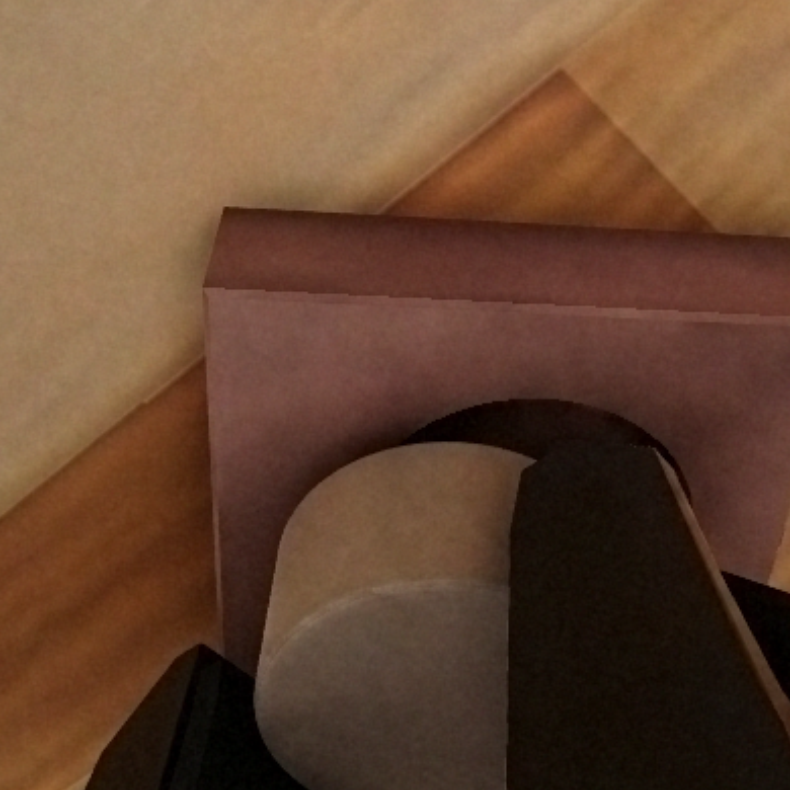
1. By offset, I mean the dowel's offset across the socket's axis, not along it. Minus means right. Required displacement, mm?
-6.5 mm
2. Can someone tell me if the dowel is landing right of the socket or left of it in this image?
It's landing left of it.
